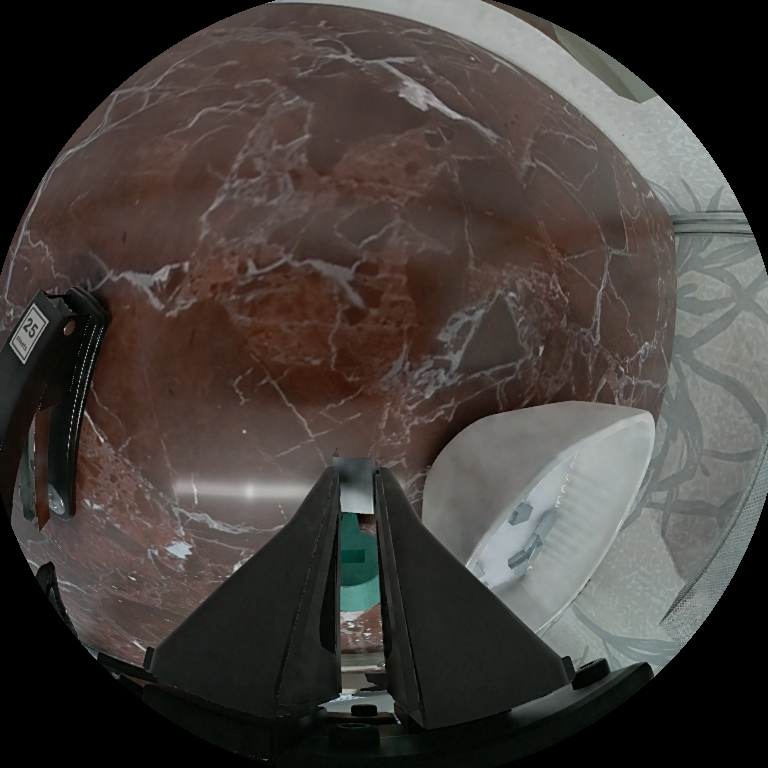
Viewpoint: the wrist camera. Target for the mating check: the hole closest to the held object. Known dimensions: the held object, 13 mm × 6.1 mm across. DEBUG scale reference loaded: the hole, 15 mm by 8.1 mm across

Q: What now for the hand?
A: Twist the held object 10° counterclockwise, as seen from its back end. Shift the held object 6.9 mm left and 5.4 mm away from the camera. Then slide it straight in.
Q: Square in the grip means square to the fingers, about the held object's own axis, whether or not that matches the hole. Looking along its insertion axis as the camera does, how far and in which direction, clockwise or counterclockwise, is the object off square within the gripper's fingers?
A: It's 10° clockwise off square in the fingers.
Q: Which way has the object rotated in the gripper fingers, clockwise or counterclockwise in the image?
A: Clockwise
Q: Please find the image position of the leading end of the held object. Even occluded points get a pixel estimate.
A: (358, 507)
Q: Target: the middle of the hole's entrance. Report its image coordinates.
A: (348, 556)
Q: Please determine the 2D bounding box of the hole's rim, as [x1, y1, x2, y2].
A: [330, 549, 364, 563]
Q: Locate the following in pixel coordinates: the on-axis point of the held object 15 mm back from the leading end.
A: (355, 474)
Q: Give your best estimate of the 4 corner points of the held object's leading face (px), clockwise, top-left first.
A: (342, 500), (377, 503), (374, 514), (338, 511)
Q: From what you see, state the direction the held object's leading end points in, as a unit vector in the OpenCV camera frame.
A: [0.02, 0.96, 0.26]
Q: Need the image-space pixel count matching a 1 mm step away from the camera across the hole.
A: 1.6
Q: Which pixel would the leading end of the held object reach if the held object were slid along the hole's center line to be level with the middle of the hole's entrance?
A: (364, 563)
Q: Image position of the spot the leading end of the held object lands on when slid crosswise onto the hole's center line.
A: (338, 500)
